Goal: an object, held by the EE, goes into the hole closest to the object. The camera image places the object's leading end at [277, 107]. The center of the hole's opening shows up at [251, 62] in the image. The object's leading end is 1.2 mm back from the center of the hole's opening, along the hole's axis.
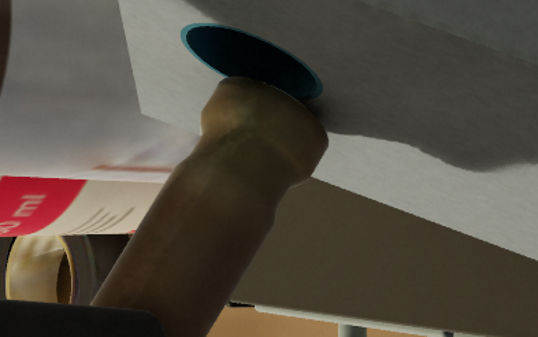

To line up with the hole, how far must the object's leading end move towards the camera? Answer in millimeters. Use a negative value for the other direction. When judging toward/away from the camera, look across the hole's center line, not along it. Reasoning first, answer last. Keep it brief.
Leading end at [277, 107], hole at [251, 62]
Gap along the axis ≈ 1.2 mm
Pushed straight in, it lands at [281, 98]
Its miss has a component of 21.4 px further from the camera
Scale that way ≈ 2.8 px/mm
Offset = 21.4 / 2.8 = 7.6 mm
Answer: 7.6
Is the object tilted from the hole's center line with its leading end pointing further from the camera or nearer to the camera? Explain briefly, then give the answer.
If it were straight, the object would be seen about 73° from end-on
It's seen about 67° from end-on
Its rear end leans 73 - 67 = 6° nearer to the camera, so its leading end points further from the camera
Answer: Further
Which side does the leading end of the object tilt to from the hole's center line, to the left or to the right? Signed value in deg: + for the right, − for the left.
6
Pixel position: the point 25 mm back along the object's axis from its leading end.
[170, 298]
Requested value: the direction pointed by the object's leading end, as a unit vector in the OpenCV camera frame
[0.45, -0.77, 0.45]
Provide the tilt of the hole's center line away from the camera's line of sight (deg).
72 degrees
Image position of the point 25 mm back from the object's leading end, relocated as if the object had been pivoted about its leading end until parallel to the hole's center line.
[191, 315]
